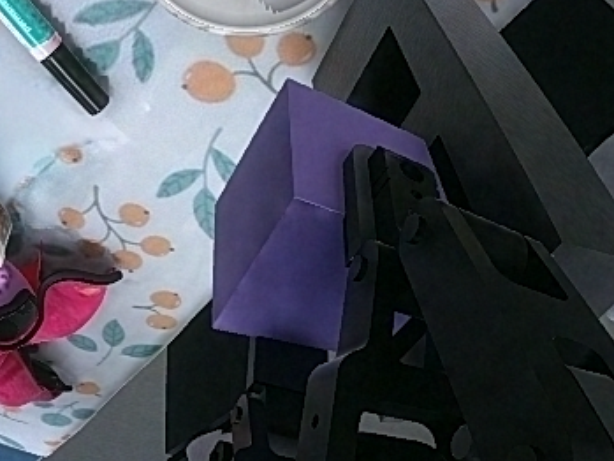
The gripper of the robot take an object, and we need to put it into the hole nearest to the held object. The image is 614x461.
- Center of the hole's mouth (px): x=415, y=251
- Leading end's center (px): x=401, y=247
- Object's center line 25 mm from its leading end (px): x=328, y=225
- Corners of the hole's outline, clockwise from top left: x=439, y=132, x=492, y=259, x=390, y=370, x=361, y=245
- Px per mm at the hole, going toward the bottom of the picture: 3.3
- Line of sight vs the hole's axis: 59 deg
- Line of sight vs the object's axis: 59 deg
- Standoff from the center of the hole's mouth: 5.1 mm
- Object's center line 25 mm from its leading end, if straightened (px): x=326, y=231
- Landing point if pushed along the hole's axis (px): x=415, y=250
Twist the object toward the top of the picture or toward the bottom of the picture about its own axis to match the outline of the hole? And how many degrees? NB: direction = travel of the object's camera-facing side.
1 deg up
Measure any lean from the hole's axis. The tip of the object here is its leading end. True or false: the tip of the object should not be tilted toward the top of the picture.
False
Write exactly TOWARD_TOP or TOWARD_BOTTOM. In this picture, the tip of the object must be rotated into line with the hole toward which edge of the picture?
TOWARD_TOP
